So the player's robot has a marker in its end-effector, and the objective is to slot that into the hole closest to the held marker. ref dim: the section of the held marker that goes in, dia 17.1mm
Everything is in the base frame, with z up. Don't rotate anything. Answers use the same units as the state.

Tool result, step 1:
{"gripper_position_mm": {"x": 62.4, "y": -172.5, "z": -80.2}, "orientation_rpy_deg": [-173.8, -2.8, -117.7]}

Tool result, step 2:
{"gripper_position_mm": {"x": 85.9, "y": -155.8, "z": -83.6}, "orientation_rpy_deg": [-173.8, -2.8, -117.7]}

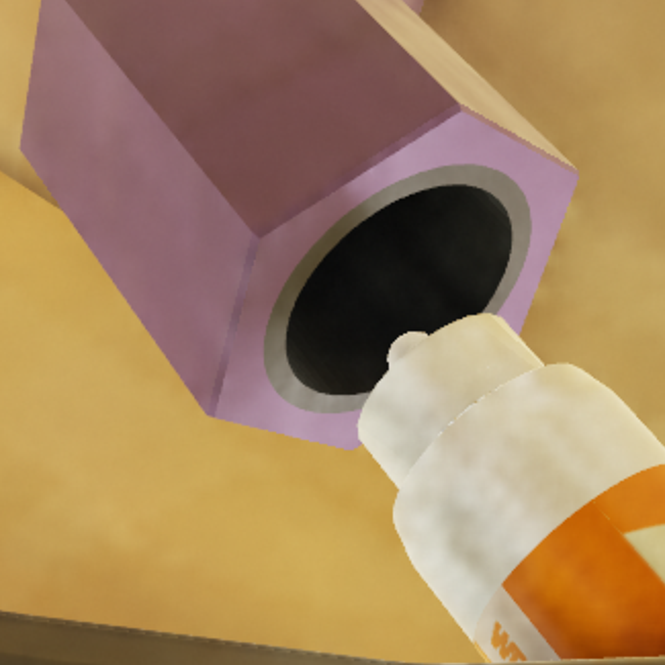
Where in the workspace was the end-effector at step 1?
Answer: {"x": 62.4, "y": -172.5, "z": -80.2}
